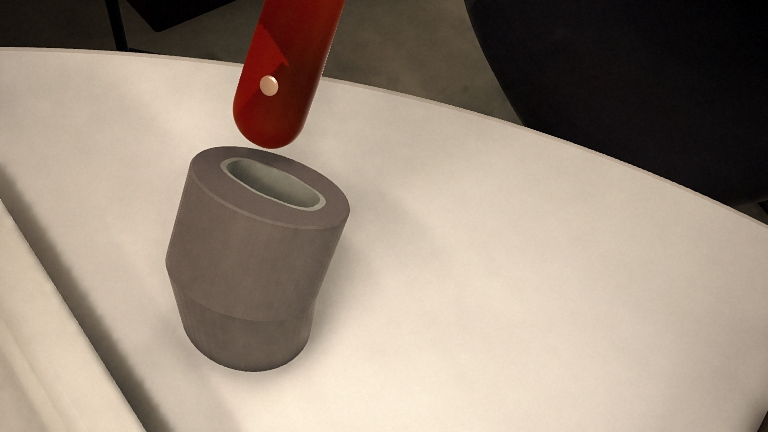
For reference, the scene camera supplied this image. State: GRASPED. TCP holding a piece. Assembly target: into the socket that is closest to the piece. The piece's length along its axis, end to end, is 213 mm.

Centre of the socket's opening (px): (273, 183)
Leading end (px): (258, 144)
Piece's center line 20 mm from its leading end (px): (283, 67)
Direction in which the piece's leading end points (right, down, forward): [-0.36, 0.84, 0.39]
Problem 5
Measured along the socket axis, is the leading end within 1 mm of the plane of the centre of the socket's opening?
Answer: No
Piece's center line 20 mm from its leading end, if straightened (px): (282, 66)
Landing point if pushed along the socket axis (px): (254, 160)
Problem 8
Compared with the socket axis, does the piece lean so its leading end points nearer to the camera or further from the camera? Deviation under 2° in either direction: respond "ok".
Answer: ok
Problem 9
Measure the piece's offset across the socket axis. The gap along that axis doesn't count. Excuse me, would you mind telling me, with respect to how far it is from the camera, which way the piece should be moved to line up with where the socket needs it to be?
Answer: Nearer the camera
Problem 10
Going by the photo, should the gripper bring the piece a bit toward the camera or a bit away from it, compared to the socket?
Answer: A bit toward the camera, 9.7 mm.
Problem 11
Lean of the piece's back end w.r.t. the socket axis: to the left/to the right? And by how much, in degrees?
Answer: 1° right
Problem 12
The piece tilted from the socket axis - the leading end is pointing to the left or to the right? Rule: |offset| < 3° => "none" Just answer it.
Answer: none
